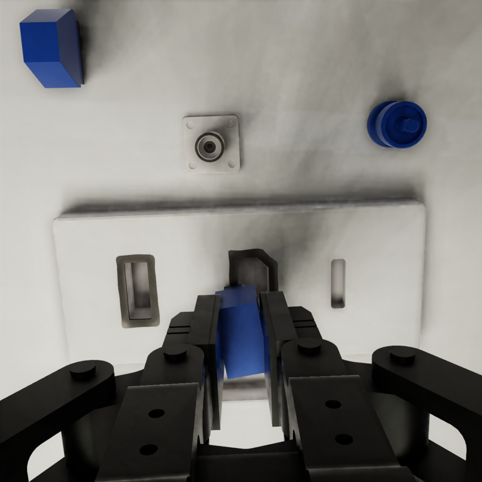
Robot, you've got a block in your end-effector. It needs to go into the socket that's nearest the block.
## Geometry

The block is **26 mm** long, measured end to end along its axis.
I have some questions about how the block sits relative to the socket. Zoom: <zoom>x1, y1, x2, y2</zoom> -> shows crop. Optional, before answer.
<zoom>180, 220, 360, 400</zoom>
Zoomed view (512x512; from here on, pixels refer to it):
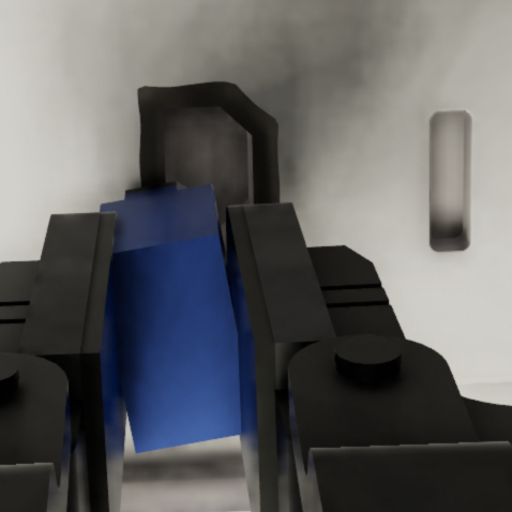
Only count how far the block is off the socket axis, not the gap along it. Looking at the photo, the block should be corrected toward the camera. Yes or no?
Yes
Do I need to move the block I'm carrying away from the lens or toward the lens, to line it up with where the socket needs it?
I need to move it toward the lens.
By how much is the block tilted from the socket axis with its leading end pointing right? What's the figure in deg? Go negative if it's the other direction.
0
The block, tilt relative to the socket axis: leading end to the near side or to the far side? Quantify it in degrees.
1° to the far side
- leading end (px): (173, 251)
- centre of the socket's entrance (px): (209, 186)
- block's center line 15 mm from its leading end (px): (174, 301)
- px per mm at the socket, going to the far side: 8.4
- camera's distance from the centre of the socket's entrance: 16.9 cm
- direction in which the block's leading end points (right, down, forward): [-0.01, -0.22, 0.98]
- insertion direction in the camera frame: [-0.02, -0.23, 0.97]
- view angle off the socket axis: 19°
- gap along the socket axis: 0.7 mm
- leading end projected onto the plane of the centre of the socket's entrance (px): (173, 249)
